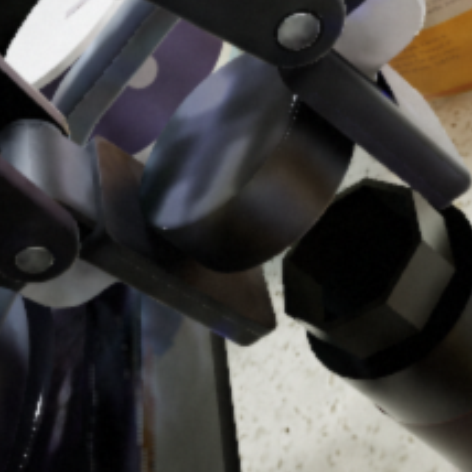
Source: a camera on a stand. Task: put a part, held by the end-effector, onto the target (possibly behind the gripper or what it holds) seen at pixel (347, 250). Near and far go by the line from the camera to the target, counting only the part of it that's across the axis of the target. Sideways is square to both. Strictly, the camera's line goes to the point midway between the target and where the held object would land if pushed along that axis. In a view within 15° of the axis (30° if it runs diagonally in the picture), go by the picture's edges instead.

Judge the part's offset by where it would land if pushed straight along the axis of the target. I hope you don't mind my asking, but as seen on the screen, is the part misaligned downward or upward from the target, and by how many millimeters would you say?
Upward, 0.9 mm

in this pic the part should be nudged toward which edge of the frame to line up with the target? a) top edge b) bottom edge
b

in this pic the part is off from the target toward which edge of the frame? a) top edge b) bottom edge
a

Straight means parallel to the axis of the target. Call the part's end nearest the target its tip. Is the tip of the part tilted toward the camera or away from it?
toward

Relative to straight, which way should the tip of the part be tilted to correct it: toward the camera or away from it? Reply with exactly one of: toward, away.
away

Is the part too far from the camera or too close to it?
Too far from the camera, by 4.2 mm.
